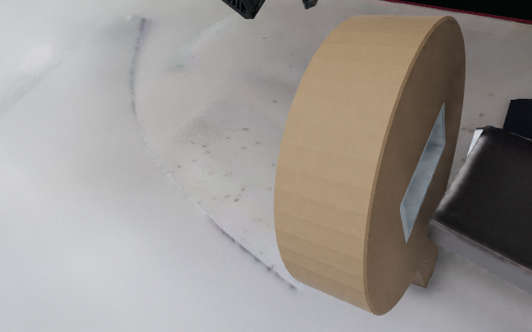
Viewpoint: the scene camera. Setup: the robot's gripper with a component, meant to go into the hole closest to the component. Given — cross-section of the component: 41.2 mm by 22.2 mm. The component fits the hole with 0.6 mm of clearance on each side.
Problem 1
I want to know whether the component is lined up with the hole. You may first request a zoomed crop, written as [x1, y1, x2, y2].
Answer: [292, 40, 532, 280]
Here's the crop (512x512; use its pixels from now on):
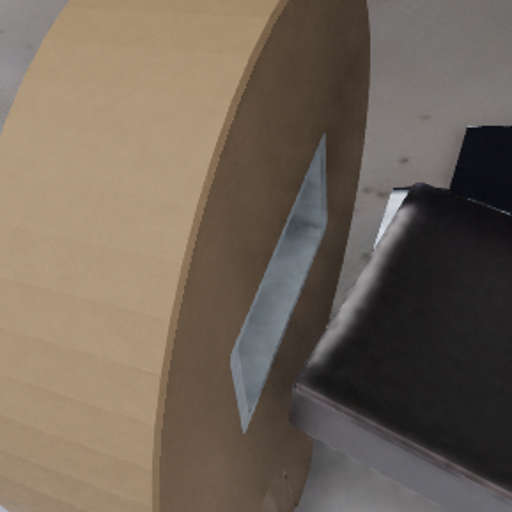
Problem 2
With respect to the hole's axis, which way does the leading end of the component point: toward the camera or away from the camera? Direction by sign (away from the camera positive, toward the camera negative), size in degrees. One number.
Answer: -2
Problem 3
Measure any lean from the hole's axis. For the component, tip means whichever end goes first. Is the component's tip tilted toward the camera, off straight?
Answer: Yes.
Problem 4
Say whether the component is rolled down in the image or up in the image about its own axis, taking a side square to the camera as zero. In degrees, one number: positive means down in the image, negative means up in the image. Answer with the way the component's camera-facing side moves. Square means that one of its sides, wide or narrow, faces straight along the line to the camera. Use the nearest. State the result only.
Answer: -22
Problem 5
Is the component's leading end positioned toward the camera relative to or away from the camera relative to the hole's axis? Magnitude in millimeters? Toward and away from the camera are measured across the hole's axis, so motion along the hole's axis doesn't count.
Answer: Toward, 1 mm
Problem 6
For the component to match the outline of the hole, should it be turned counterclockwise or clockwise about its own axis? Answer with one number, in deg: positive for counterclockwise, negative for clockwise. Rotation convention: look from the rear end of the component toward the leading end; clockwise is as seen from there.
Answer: -10
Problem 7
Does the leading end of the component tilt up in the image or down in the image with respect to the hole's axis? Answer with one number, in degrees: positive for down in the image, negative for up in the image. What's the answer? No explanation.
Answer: -13
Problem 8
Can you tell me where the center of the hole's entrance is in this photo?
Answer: (284, 283)
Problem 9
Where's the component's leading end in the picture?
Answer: (348, 305)
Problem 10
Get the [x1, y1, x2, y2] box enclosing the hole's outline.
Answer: [237, 149, 321, 416]
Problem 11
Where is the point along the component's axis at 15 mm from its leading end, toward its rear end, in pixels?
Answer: (440, 347)
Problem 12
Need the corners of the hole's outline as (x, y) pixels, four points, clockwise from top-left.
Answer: (319, 149), (321, 232), (249, 416), (237, 346)
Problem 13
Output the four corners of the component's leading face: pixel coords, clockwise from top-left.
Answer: (416, 176), (396, 236), (285, 424), (289, 387)
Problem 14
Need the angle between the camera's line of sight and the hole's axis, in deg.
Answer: 78 degrees
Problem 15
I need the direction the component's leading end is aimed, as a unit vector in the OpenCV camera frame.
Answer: [-0.76, -0.43, 0.48]
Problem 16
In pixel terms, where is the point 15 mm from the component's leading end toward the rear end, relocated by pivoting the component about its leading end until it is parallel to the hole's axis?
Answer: (448, 327)
